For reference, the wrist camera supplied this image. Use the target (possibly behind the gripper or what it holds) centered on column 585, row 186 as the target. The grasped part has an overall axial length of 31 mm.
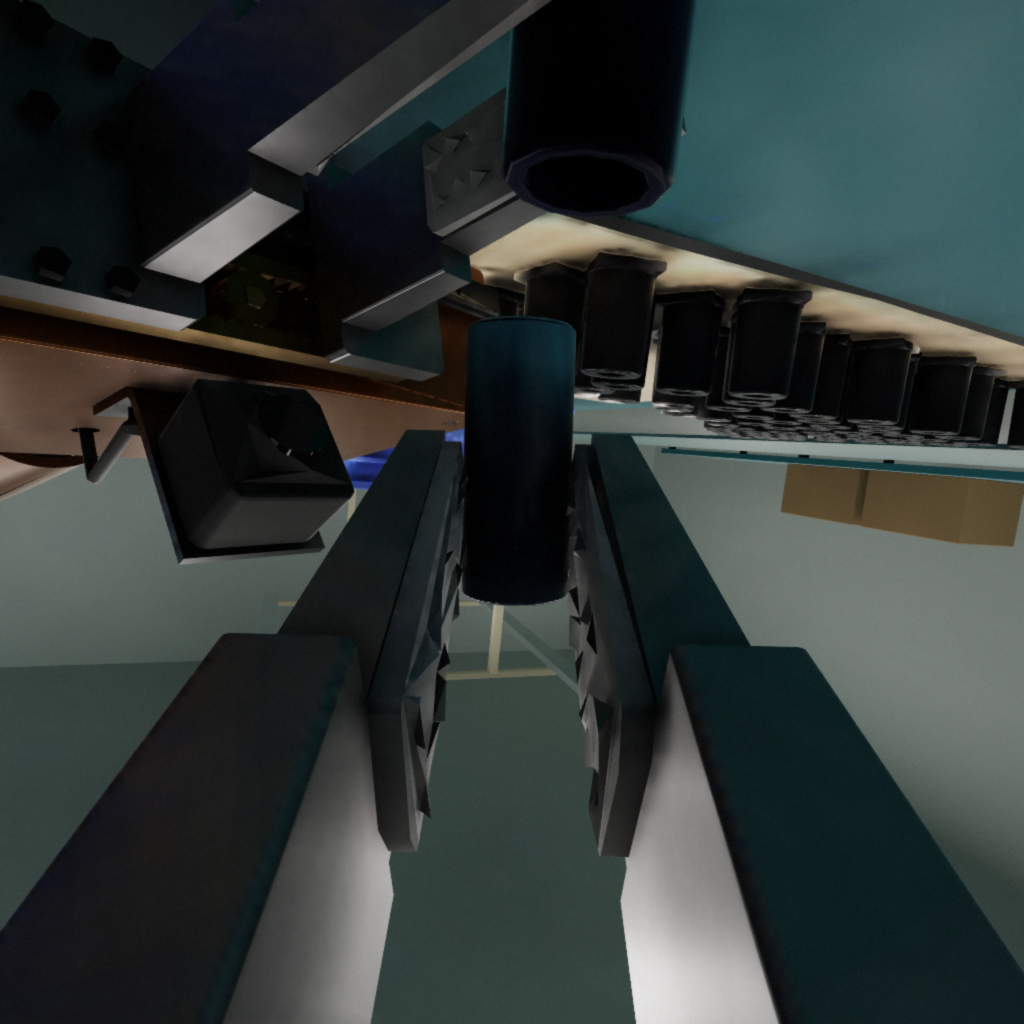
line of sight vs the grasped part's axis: 78°
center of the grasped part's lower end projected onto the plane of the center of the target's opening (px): [535, 181]

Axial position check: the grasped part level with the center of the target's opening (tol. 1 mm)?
no
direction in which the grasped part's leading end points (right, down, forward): [0.03, -1.00, -0.09]
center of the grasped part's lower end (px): [521, 327]

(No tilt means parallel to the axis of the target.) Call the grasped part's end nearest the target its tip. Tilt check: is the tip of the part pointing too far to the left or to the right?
left
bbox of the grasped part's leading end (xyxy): [466, 314, 576, 338]
